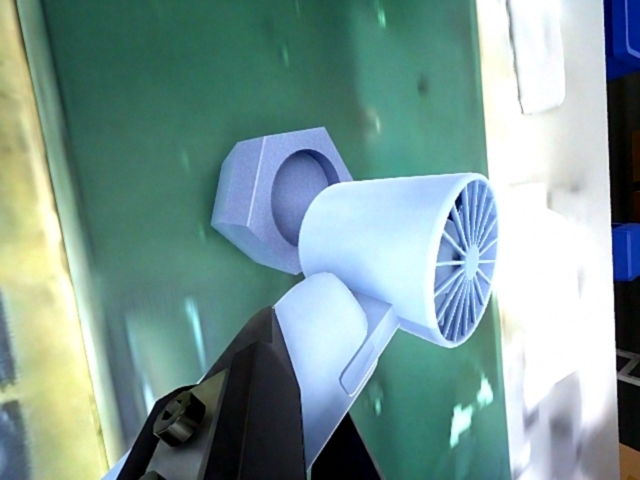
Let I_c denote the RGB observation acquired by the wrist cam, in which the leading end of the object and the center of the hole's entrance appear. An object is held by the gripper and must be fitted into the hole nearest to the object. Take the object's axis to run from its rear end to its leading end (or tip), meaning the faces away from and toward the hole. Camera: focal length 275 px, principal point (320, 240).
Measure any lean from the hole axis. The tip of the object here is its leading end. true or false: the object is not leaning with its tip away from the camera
false

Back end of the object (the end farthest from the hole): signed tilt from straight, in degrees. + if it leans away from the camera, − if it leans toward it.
-5°

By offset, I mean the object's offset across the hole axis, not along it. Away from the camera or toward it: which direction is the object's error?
Toward the camera.

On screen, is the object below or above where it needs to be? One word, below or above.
below

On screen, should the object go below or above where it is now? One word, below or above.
above

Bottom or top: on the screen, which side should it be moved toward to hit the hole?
top
